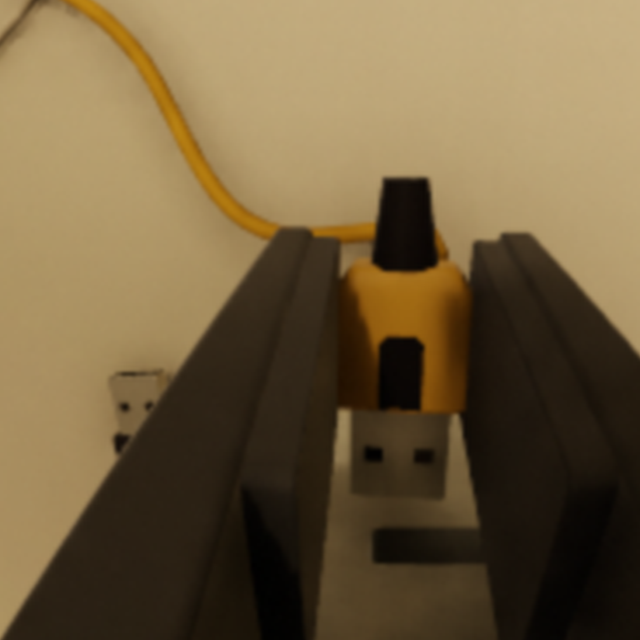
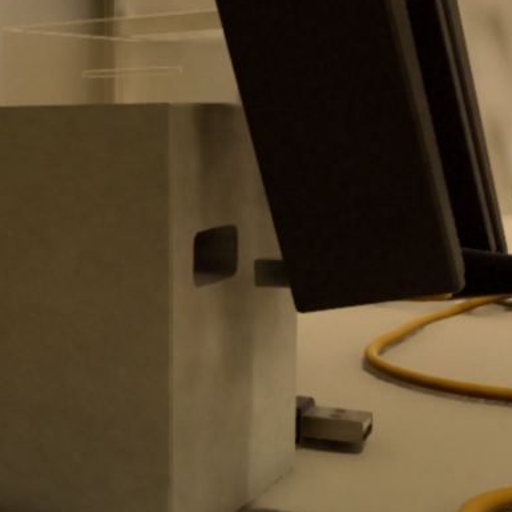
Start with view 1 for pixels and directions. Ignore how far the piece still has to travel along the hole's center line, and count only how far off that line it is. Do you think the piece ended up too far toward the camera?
No
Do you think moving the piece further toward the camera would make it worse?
No
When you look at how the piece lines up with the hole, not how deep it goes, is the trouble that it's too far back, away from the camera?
Yes
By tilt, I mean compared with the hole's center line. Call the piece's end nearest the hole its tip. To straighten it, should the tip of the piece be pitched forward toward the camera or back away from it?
The tip should be pitched forward toward the camera.
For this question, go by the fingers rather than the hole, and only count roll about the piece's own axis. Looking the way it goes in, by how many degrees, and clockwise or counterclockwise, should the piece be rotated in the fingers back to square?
It should be rotated 5.5° counterclockwise back to square.
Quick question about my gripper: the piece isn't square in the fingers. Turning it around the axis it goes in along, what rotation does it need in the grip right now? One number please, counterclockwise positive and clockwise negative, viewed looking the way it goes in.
5.5°
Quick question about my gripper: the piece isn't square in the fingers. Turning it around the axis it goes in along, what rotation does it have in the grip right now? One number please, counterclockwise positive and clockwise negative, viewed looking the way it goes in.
-5.5°
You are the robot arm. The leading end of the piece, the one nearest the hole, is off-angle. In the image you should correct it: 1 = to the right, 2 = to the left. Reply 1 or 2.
1
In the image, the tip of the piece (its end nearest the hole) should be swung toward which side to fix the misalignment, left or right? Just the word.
right
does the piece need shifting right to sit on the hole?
yes
